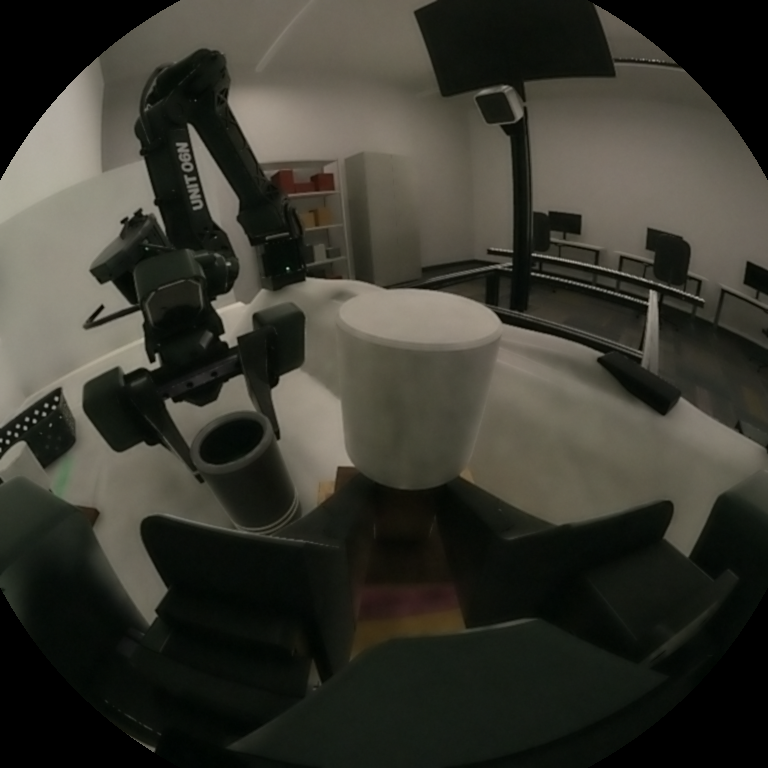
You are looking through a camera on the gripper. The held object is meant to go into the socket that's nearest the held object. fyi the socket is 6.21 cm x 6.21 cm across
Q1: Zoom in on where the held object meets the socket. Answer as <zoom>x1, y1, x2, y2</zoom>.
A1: <zoom>100, 230, 550, 680</zoom>
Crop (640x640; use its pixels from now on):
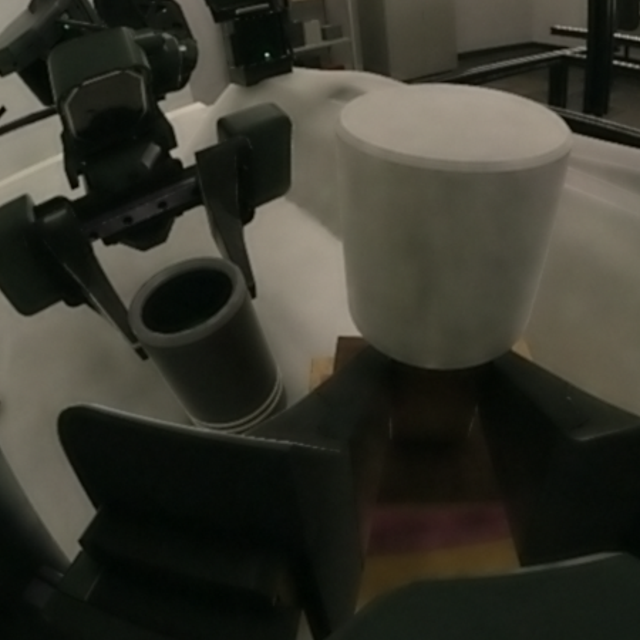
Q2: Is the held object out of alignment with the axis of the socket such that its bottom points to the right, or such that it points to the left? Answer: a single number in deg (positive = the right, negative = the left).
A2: -5
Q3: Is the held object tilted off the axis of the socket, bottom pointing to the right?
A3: no
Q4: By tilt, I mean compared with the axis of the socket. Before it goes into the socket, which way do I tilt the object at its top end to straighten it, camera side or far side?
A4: Far side
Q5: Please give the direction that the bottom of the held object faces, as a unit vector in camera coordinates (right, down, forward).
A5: [-0.02, 0.84, 0.54]
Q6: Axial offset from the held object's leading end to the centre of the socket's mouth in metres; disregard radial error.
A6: 0.0183 m
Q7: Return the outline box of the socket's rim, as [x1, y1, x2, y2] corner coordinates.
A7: [335, 368, 536, 537]
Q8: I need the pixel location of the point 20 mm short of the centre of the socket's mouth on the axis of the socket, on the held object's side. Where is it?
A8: (423, 418)
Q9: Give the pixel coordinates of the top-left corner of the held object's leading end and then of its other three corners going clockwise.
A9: (339, 348), (505, 348), (536, 503), (319, 508)
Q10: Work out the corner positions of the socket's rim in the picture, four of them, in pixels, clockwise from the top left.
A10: (337, 387), (493, 368), (536, 511), (335, 537)
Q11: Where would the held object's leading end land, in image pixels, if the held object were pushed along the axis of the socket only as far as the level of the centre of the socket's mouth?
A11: (428, 449)
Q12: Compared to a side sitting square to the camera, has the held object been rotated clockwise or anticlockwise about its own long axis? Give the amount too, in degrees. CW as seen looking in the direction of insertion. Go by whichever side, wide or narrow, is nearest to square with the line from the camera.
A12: 8 degrees anticlockwise
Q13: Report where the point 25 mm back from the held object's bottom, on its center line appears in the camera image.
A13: (431, 376)
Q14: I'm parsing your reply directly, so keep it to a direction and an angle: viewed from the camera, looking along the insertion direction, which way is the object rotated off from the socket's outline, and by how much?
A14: clockwise 5°
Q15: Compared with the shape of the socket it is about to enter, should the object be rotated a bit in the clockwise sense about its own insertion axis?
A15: No
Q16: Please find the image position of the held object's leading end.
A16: (426, 422)
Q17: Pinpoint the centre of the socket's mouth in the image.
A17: (425, 447)
